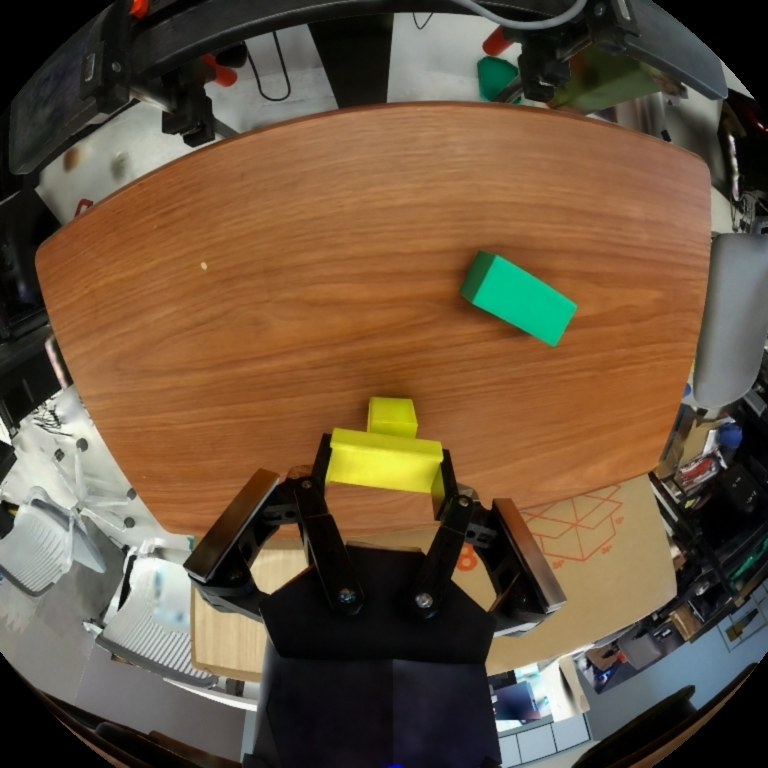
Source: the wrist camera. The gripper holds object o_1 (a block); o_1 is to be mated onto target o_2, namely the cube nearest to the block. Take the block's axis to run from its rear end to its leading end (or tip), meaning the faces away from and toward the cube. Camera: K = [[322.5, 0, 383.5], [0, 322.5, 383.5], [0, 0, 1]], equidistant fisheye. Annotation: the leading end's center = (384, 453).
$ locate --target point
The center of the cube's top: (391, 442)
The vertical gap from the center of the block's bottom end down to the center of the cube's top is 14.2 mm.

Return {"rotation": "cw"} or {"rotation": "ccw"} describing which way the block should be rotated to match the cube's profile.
{"rotation": "ccw"}

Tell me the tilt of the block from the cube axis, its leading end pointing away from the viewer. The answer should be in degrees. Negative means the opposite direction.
-1

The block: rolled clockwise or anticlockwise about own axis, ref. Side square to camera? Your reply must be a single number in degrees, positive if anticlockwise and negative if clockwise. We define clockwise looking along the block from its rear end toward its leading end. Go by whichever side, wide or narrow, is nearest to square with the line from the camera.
-7

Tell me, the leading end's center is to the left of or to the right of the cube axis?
left

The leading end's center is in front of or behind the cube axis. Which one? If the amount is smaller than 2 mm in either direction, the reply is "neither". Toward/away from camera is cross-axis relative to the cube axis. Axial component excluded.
in front

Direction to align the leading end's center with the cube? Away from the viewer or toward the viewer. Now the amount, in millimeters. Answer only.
3.2 mm away

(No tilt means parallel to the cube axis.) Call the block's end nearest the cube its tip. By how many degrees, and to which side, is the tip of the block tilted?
4° to the right

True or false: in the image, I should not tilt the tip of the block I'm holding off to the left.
False
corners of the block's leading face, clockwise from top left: (333, 426), (440, 440), (429, 476), (331, 463)
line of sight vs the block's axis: 41°
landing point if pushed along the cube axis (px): (383, 438)
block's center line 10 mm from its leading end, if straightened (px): (384, 464)
